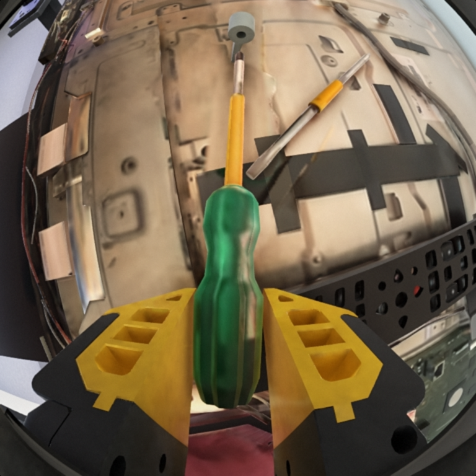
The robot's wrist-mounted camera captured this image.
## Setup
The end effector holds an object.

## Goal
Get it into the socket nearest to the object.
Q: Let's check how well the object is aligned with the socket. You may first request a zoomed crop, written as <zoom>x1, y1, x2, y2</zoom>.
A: <zoom>200, 10, 300, 110</zoom>
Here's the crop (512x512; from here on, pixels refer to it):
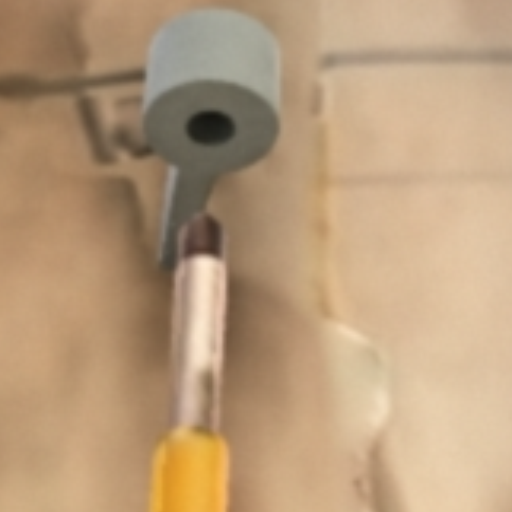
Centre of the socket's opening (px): (210, 128)
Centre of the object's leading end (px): (204, 217)
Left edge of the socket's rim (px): (185, 127)
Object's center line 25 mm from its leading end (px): (198, 323)
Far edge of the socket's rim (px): (209, 145)
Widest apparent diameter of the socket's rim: 51 px
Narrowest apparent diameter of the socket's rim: 35 px
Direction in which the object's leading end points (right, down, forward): [0.03, -0.98, 0.22]
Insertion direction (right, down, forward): [0.03, -1.00, 0.04]
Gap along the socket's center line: 17.4 mm
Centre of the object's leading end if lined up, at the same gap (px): (207, 204)
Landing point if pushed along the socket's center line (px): (207, 141)
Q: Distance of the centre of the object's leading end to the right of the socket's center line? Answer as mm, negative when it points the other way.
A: -0.3
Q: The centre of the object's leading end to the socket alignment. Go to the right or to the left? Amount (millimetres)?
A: 0.3 mm right
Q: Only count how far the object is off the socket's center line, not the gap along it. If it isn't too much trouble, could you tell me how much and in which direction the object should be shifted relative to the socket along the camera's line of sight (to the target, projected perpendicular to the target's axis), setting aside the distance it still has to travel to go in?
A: 2.5 mm toward the camera
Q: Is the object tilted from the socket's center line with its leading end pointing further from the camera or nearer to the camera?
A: Further
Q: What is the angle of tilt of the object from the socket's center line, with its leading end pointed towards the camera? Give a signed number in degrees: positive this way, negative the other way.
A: -10
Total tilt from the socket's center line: 10°
